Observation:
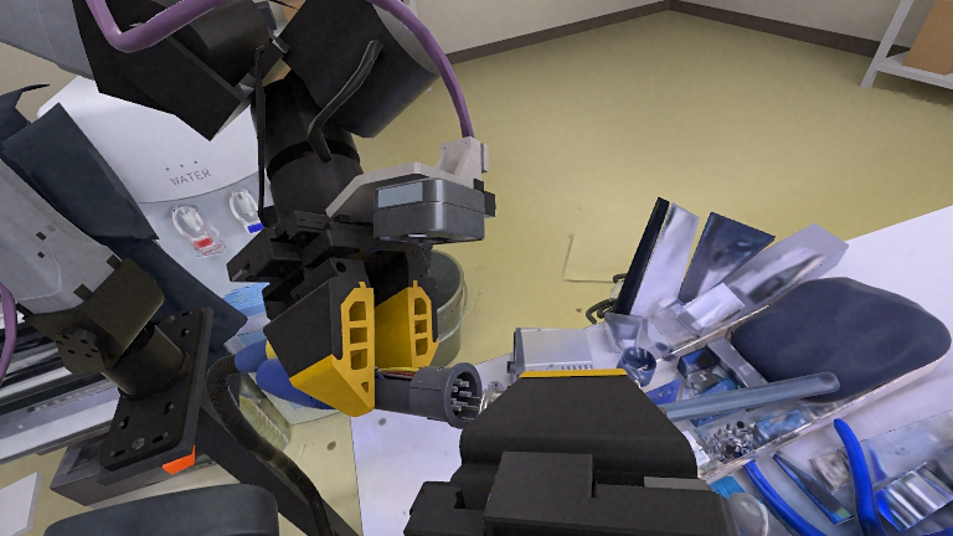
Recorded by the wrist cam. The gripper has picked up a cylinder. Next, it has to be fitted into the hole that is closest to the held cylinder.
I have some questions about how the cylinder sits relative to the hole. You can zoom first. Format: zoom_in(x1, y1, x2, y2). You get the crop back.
zoom_in(390, 340, 540, 490)
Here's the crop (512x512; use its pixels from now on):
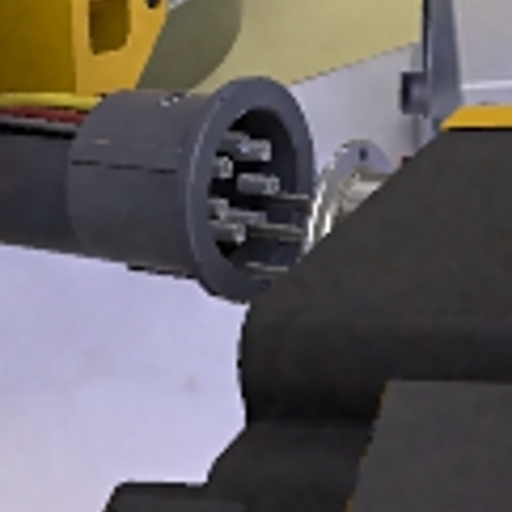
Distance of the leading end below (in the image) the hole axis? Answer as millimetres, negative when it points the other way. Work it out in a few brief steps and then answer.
Leading end at (266, 240), hole at (256, 188)
Gap along the axis ≈ 1.5 mm
Pushed straight in, it lands at (258, 239)
Its miss has a component of 50.5 px down in the image
Scale that way ≈ 7.66 px/mm
Offset = 50.5 / 7.66 = 6.6 mm
Answer: +6.6
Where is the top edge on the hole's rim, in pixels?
(266, 109)
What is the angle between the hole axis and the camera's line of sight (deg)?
55
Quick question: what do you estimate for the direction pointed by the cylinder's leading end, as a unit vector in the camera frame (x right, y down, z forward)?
[-0.88, 0.05, 0.47]
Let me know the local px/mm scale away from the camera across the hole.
4.2
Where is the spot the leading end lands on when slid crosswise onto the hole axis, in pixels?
(265, 189)
